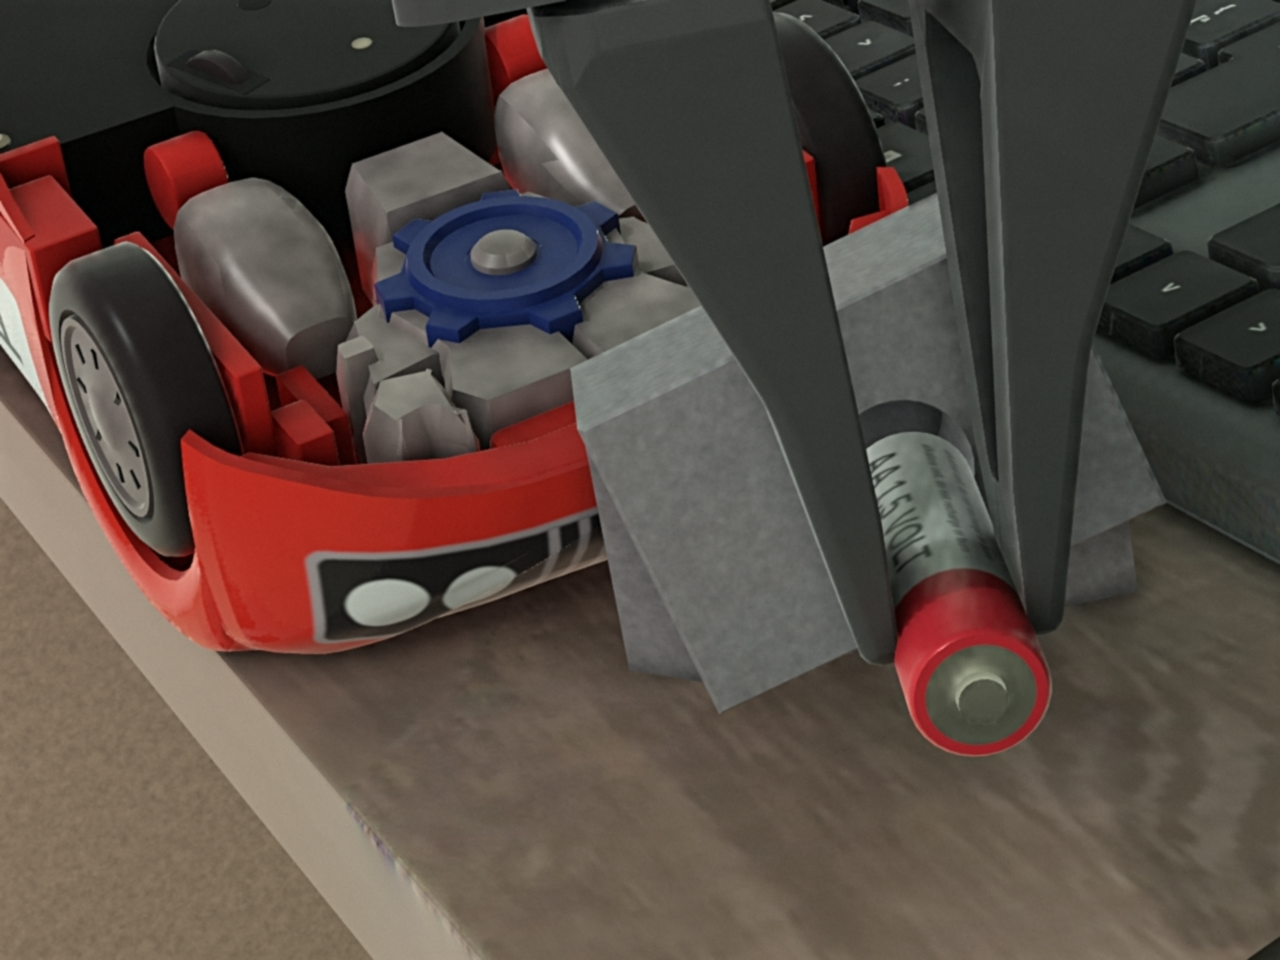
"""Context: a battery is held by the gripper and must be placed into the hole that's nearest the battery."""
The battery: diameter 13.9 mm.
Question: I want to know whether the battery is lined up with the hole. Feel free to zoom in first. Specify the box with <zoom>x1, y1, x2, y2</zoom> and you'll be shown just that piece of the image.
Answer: <zoom>600, 240, 1050, 690</zoom>
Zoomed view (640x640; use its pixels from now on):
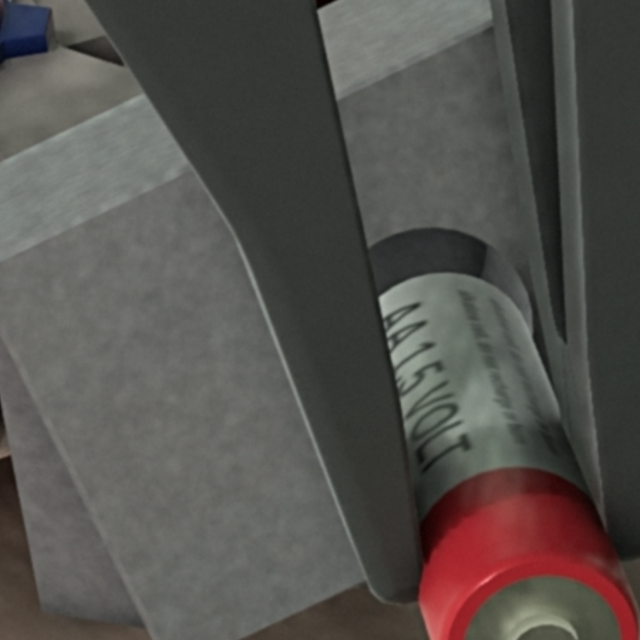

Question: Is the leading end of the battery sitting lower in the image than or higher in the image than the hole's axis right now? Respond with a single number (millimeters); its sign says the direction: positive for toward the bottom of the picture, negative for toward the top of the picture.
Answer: -0.2

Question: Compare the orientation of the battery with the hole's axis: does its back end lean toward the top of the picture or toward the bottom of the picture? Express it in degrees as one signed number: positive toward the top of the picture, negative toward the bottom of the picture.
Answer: -11

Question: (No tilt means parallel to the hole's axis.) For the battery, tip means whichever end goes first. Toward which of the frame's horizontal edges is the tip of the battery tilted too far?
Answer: Toward the top edge

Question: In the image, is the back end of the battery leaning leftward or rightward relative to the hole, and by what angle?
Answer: Rightward, 2°

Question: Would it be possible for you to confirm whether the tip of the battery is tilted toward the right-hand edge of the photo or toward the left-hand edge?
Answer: It is tilted toward the left-hand edge.

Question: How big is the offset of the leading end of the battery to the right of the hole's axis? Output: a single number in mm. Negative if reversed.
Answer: -0.3

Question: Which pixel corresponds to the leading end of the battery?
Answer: (438, 354)

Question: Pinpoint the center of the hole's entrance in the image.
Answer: (429, 329)

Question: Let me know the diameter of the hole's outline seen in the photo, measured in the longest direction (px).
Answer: 209 px

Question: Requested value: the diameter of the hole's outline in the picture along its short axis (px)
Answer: 200 px

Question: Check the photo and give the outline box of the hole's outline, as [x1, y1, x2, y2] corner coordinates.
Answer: [325, 227, 532, 429]

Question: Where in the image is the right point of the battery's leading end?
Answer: (530, 352)

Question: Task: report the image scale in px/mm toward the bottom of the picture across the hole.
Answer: 12.6

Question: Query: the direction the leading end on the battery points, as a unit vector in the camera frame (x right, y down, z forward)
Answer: [-0.08, -0.40, 0.91]

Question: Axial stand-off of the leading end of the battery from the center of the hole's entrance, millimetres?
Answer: Unclear from nearly end-on: roughly 0 to 35 mm. A side view would settle it.

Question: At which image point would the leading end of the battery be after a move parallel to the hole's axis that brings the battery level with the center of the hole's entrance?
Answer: (425, 326)

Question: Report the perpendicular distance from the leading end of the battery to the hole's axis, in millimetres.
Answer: 0.3 mm
